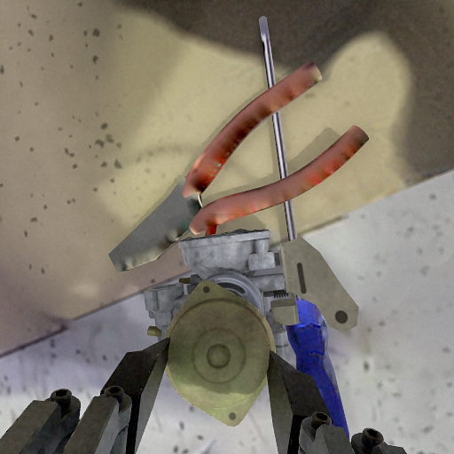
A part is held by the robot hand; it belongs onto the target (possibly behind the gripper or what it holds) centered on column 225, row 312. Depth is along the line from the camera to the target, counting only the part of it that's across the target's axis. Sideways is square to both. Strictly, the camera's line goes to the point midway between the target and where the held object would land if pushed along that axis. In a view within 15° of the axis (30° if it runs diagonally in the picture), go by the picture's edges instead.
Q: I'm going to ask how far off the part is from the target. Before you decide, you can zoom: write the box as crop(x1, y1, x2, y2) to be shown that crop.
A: crop(80, 190, 330, 440)
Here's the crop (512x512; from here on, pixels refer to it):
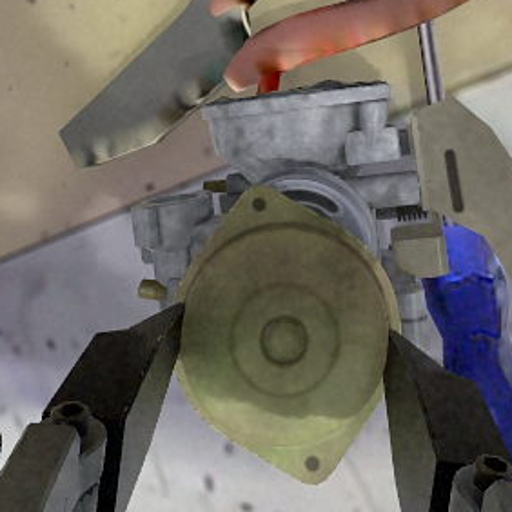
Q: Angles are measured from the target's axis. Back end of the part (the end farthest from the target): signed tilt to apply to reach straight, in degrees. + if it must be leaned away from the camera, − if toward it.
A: 10°
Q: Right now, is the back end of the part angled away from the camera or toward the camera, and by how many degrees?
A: Toward the camera, 10 degrees
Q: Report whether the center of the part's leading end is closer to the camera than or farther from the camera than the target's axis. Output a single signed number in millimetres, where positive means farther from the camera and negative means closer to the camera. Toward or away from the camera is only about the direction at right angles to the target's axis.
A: +16.3
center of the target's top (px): [297, 250]
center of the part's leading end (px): [285, 329]
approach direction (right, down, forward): [0.11, 0.02, 0.99]
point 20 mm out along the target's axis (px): [286, 272]
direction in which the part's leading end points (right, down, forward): [-0.01, 0.16, 0.99]
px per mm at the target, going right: 4.3
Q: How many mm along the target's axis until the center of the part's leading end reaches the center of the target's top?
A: Can't tell exactly when looking along the axis: about 0 to 13 mm. A look from the side would settle it.
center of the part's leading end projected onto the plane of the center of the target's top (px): [287, 322]
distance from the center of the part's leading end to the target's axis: 17.0 mm
